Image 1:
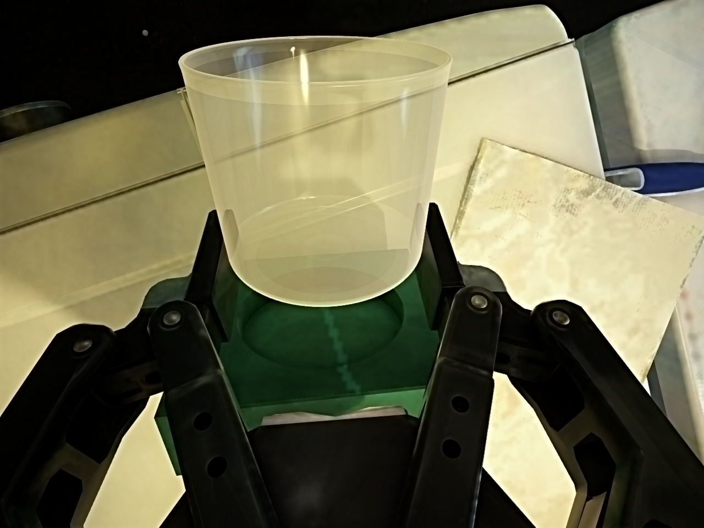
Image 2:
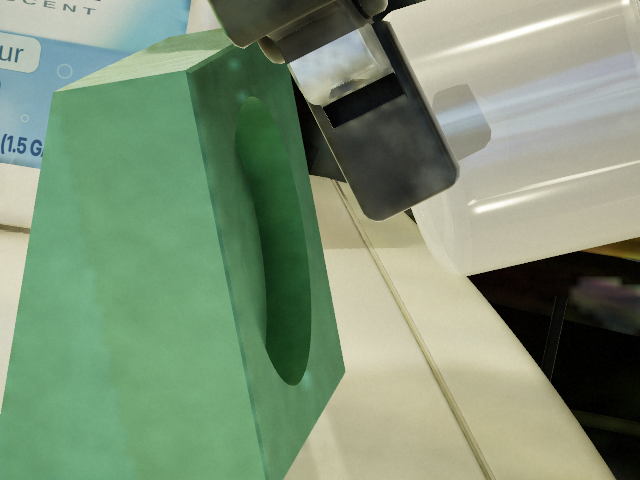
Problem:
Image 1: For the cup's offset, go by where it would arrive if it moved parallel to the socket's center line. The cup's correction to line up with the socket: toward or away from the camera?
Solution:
Away

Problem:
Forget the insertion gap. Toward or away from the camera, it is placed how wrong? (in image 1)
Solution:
Too much toward the camera

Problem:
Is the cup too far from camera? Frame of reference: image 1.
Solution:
No

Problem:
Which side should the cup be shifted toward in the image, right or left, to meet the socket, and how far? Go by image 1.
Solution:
Left, 3.1 mm

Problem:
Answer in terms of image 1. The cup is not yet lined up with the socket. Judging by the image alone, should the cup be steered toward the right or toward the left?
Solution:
Toward the left

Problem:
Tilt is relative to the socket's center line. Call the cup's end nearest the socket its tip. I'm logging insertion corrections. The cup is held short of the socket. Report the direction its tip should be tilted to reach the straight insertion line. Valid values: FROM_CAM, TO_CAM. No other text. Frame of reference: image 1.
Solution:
TO_CAM
